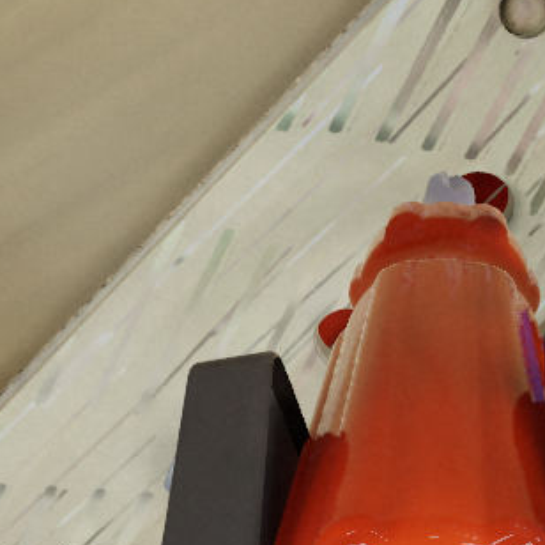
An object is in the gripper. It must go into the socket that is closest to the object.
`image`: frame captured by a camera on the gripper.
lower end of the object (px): (447, 183)
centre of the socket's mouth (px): (478, 206)
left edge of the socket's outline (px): (442, 207)
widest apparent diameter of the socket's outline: 71 px
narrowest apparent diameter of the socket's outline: 68 px
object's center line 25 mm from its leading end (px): (447, 219)
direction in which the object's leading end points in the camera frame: [-0.06, -0.36, 0.93]
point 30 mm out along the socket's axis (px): (492, 249)
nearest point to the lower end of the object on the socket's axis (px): (483, 222)
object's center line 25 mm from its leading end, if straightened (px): (455, 217)
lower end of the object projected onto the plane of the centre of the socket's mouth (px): (444, 169)
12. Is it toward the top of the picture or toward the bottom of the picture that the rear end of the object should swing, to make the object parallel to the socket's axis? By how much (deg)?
0.7 degrees up
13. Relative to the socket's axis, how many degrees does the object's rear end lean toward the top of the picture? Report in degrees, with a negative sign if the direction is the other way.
-0.7
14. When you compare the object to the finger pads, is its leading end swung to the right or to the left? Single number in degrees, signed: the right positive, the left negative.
+0.2
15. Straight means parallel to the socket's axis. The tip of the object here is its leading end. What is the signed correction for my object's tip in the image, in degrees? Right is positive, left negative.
-3.4°
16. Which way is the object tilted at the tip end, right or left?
Right
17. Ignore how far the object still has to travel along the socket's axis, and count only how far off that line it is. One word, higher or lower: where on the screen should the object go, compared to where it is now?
lower
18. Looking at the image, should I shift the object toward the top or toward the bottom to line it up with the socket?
Shift it toward the bottom of the image.
